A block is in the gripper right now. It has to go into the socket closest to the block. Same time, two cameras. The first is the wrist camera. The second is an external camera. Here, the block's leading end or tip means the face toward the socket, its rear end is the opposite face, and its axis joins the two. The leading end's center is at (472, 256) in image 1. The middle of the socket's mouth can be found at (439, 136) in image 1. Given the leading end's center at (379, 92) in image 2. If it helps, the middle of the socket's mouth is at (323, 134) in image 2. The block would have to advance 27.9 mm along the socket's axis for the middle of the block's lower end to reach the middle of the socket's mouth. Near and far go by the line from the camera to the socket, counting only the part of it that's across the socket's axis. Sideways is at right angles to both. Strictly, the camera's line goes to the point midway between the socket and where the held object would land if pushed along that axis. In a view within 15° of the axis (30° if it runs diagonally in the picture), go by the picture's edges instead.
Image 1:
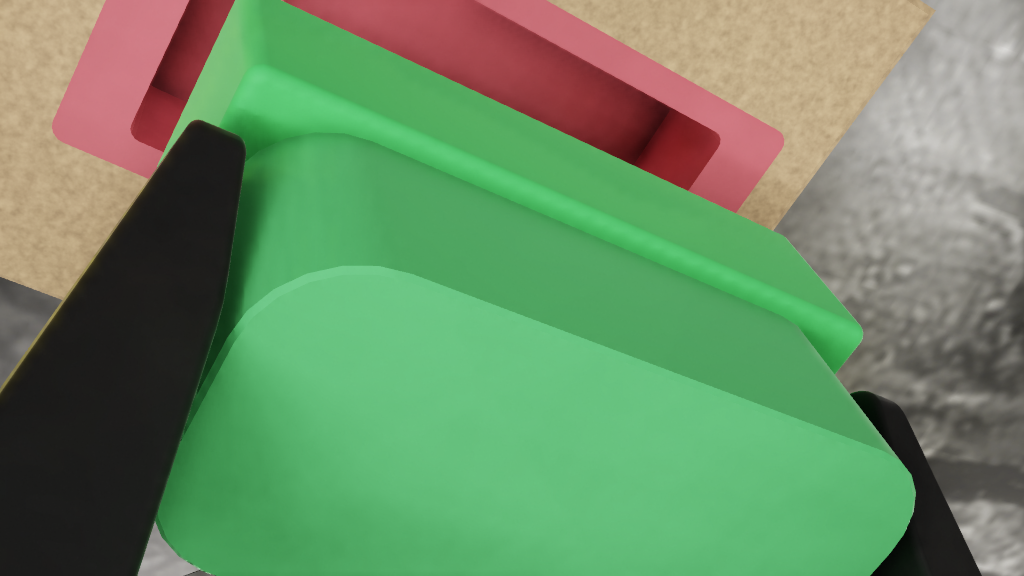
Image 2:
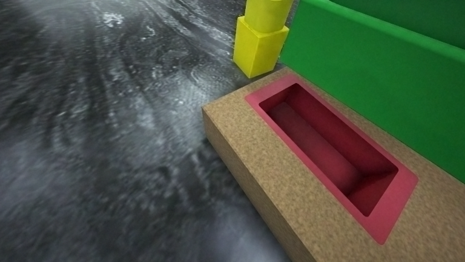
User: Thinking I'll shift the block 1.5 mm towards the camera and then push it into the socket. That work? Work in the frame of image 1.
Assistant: Not yet. Swing the block's rear end 3° left and 3° towards the camera, pivoting on its leading end. Then make that move, and push it straight in.
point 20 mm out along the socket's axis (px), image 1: (459, 209)
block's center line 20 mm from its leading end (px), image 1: (517, 372)
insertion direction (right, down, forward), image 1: [-0.16, -0.50, 0.85]
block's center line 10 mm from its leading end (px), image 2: (414, 63)
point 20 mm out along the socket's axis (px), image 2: (359, 110)
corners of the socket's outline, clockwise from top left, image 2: (257, 104), (296, 82), (399, 169), (367, 218)
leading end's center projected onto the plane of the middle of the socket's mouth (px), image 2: (322, 131)
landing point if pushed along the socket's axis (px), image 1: (442, 147)
